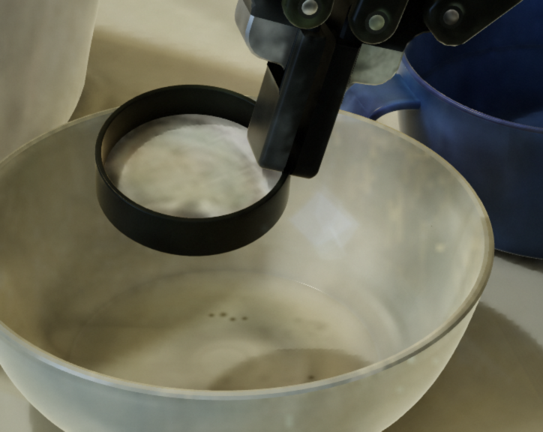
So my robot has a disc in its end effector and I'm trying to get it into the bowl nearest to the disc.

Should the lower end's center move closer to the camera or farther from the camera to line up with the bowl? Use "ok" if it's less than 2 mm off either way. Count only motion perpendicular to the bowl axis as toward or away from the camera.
farther

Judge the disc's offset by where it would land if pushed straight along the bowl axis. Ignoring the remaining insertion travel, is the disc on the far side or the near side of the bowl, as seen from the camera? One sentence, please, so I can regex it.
It is on the near side.

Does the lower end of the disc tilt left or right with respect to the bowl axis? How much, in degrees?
2° left

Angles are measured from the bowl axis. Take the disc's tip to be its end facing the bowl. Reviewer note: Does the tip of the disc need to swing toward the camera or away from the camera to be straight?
The tip needs to swing 13° toward the camera.

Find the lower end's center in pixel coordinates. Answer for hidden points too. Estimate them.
[192, 186]

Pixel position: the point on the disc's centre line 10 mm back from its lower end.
[193, 158]

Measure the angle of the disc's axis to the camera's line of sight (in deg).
45

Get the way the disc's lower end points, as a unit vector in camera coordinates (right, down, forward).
[-0.06, 0.69, 0.72]

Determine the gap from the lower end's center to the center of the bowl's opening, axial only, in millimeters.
14.0

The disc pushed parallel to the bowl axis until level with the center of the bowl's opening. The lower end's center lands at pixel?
[193, 232]

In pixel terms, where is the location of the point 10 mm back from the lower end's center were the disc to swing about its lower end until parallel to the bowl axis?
[192, 153]
